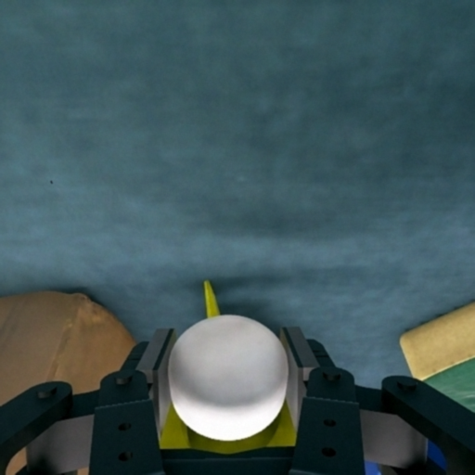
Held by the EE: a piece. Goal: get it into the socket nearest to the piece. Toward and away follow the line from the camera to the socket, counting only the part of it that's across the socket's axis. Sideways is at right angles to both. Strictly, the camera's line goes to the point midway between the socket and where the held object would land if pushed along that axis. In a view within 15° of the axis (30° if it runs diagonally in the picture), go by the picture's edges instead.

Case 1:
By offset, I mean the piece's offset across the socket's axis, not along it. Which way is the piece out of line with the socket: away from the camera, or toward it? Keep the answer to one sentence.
It is out of line toward the camera.
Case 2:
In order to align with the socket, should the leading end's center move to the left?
yes
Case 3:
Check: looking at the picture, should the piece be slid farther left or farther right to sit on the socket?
Farther left
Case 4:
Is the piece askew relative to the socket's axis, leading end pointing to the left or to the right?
left
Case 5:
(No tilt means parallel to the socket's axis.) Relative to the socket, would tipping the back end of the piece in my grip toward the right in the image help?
No
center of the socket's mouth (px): (230, 408)
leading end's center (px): (228, 382)
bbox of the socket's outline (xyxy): [180, 360, 281, 465]
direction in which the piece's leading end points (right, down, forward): [-0.02, 0.78, 0.62]
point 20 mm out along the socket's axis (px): (217, 384)
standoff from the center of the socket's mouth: 25 mm
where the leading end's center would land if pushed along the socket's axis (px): (242, 412)
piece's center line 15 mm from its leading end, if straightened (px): (217, 360)
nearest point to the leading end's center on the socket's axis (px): (214, 378)
